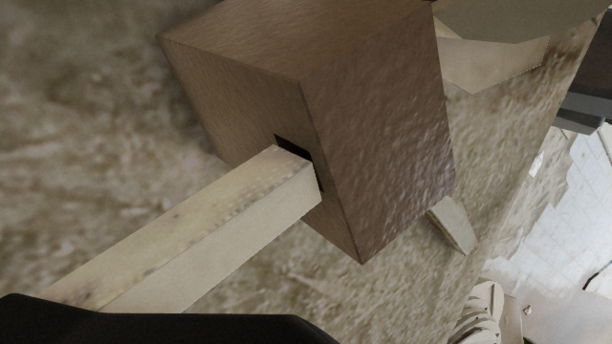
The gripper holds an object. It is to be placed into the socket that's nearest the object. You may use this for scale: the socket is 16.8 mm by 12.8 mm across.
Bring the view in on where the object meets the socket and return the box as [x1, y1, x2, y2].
[50, 44, 350, 344]
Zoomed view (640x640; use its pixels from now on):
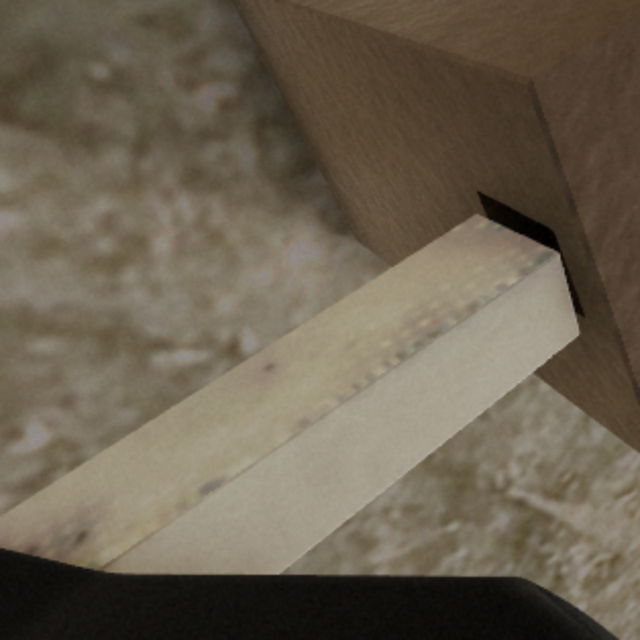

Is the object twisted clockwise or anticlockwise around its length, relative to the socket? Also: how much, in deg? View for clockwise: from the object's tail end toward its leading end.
clockwise, 0.1°

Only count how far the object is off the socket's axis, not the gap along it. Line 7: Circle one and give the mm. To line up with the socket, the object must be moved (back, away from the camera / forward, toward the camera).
Back, away from the camera, 3.9 mm

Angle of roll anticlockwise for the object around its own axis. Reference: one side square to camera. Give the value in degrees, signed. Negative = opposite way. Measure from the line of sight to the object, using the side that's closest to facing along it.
-35.8

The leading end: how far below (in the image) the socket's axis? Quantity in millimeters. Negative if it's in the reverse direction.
1.7

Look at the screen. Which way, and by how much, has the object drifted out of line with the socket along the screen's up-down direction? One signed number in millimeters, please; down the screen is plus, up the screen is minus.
+1.7 mm

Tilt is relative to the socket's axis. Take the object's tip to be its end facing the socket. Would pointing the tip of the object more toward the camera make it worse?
No

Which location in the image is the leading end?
(530, 269)

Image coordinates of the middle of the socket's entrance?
(529, 252)

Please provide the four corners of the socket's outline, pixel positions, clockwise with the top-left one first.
(475, 189), (553, 230), (586, 318), (509, 270)

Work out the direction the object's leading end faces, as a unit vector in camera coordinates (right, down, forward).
[0.75, -0.53, 0.40]

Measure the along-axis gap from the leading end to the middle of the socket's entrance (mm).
2.5 mm

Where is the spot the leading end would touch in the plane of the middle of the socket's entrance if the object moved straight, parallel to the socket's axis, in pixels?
(547, 258)

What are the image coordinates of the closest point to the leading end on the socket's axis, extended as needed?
(512, 263)

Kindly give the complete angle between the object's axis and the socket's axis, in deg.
4.3°
